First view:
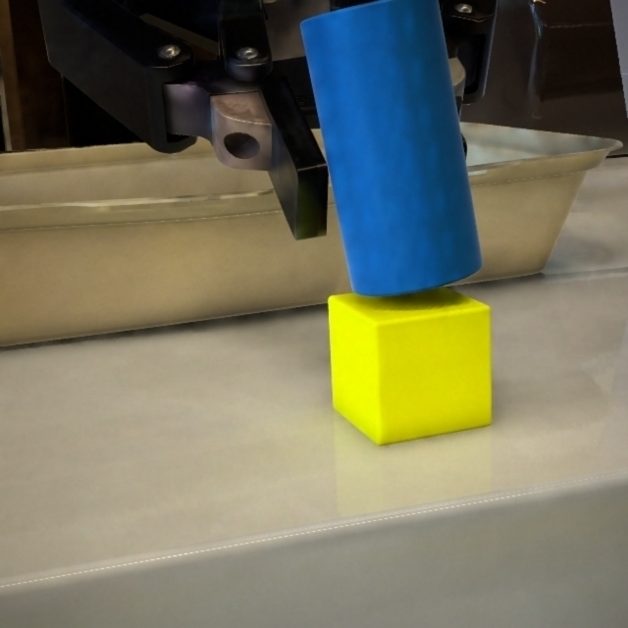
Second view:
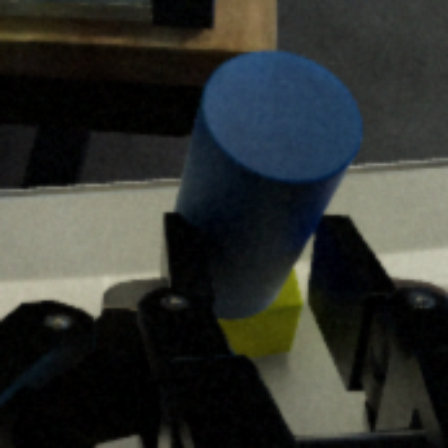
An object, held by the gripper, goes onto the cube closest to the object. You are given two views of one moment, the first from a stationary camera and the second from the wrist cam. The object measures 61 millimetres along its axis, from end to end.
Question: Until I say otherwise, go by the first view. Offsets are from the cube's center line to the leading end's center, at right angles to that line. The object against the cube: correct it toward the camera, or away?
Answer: toward the camera
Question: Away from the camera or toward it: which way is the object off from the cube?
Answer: away
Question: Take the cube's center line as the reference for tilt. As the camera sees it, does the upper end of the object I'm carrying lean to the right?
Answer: No
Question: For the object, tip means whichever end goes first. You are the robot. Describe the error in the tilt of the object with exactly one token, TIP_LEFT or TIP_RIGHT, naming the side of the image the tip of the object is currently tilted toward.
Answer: TIP_RIGHT
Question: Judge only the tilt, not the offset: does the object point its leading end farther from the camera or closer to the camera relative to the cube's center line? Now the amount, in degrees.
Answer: closer, 2°
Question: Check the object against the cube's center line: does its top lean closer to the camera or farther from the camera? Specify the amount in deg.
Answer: farther, 2°
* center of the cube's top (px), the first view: (406, 300)
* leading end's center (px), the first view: (417, 278)
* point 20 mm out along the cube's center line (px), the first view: (404, 212)
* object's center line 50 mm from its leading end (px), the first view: (373, 57)
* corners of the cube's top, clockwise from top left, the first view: (325, 294), (435, 280), (493, 305), (373, 323)
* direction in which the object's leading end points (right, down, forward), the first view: [0.21, 0.96, 0.20]
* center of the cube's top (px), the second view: (237, 263)
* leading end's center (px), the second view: (224, 263)
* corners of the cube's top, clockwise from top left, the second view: (173, 224), (281, 210), (305, 305), (189, 321)
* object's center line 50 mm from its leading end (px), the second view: (273, 147)
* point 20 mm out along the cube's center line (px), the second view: (241, 218)
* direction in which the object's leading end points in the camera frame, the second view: [-0.13, 0.56, 0.82]
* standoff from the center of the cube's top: 0.0040 m
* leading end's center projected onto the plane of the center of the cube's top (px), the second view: (224, 272)
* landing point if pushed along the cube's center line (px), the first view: (418, 296)
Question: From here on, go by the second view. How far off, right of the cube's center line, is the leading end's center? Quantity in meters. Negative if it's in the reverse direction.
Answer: -0.0031
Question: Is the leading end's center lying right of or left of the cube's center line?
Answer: left
